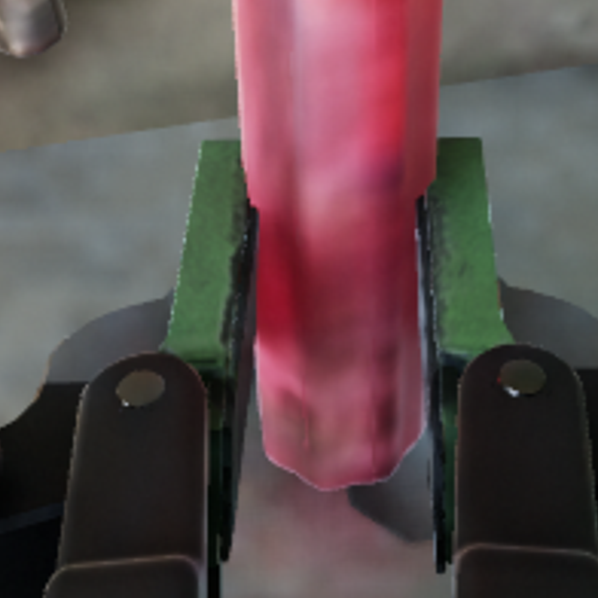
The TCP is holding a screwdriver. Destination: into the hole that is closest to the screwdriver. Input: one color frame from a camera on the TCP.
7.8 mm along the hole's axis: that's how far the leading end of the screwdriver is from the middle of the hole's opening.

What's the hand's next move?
Tilt the screwdriver's rear end 8.3 deg nearer to the camera, pivoting on its leading end. Shift the screwdriver 11.8 mm to the right. Then guide it straight in.
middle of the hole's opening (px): (424, 457)
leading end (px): (341, 427)
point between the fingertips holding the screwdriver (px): (339, 210)
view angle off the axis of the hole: 29.2 deg
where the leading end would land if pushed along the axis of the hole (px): (343, 456)
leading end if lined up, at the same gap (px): (424, 428)
